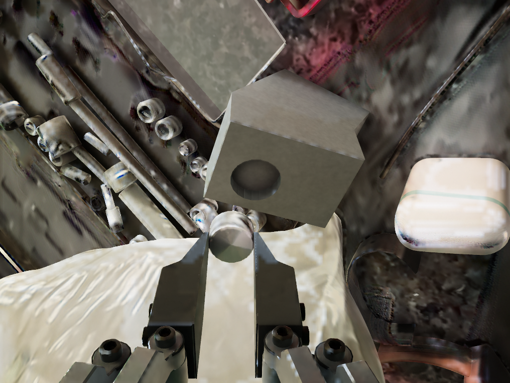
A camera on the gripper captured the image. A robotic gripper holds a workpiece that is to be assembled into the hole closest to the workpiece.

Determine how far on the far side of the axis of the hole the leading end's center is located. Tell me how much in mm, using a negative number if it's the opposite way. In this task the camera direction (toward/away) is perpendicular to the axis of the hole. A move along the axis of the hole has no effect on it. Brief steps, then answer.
Leading end at (232, 228), hole at (255, 180)
Gap along the axis ≈ 24.1 mm
Pushed straight in, it lands at (233, 193)
Its miss has a component of 13.2 px away from the camera
Scale that way ≈ 1.75 px/mm
Offset = 13.2 / 1.75 = 7.5 mm
=> 7.5

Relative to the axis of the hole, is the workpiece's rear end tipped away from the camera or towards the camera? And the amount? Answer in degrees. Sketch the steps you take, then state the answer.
Leading end at (232, 228)
10 mm back along its center line: (231, 242)
If it were straight, that would be at (231, 245)
The difference has a component of 3.3 px towards the camera
At about 1.81 px/mm, that's 3.3 / 1.81 = 1.8 mm
Its rear end leans asin(1.8 / 10) = 10° that way, so its leading end points away from the camera
=> towards, 10 degrees

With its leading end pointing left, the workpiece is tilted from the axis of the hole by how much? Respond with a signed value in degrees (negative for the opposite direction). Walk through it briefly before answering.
Leading end at (232, 228)
10 mm back along its center line: (231, 242)
If it were straight, that would be at (231, 245)
The difference has a component of 0.1 px right
At about 2.51 px/mm, that's 0.1 / 2.51 = 0.0 mm
Its rear end leans asin(0.0 / 10) = 0° that way
=> 0

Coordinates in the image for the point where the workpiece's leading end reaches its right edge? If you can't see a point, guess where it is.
(253, 229)

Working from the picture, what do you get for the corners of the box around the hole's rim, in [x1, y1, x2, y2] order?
[230, 159, 280, 200]

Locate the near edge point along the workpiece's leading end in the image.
(231, 209)

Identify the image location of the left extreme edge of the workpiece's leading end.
(210, 228)

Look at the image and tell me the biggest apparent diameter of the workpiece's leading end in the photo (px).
43 px

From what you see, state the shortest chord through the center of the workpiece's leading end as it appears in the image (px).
37 px

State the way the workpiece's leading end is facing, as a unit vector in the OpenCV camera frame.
[-0.02, -0.46, 0.89]
